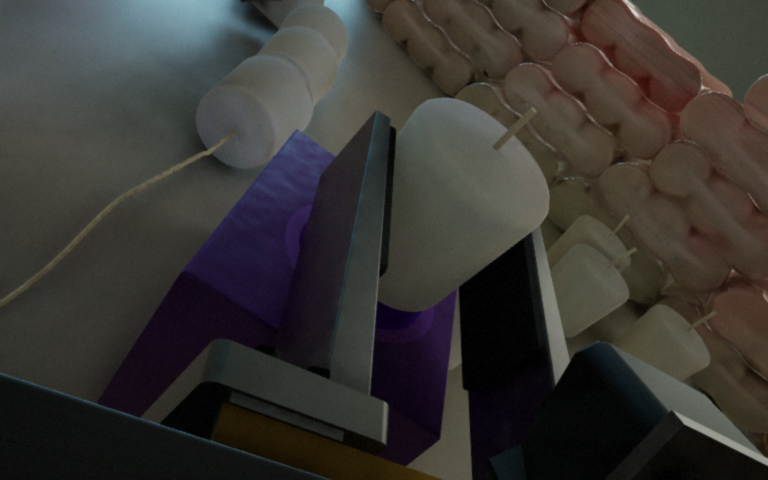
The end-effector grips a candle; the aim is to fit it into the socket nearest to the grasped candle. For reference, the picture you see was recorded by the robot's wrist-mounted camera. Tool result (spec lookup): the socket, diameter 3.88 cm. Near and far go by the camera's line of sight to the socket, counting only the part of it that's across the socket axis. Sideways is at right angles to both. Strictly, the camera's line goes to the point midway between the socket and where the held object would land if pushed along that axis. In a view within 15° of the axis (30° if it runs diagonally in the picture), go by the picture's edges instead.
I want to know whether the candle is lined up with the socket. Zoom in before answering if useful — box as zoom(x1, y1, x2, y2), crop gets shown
zoom(190, 20, 560, 390)
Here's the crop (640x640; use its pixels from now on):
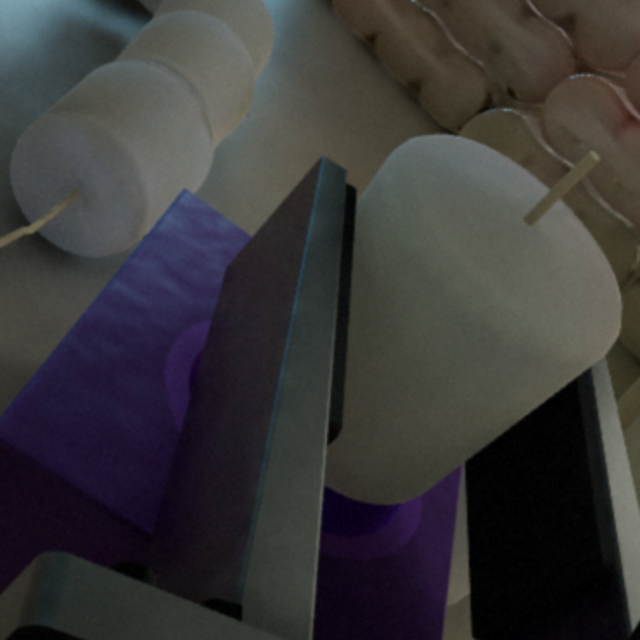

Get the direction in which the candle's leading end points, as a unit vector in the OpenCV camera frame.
[-0.53, 0.58, 0.62]

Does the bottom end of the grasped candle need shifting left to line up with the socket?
yes

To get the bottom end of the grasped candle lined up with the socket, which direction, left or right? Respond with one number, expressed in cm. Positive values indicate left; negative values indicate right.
+0.34

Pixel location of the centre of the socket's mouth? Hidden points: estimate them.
[300, 430]

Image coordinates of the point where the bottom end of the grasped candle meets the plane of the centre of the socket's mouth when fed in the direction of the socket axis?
[329, 431]

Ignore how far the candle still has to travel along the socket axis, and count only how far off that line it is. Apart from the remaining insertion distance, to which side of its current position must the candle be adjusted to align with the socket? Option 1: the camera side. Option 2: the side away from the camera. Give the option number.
1

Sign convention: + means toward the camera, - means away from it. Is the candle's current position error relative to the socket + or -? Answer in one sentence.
The error is -.

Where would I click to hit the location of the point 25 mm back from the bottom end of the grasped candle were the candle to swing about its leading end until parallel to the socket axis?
[444, 304]

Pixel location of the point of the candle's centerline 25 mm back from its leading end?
[439, 315]

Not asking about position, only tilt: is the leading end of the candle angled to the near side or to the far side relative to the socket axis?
far side

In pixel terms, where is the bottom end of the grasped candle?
[344, 414]
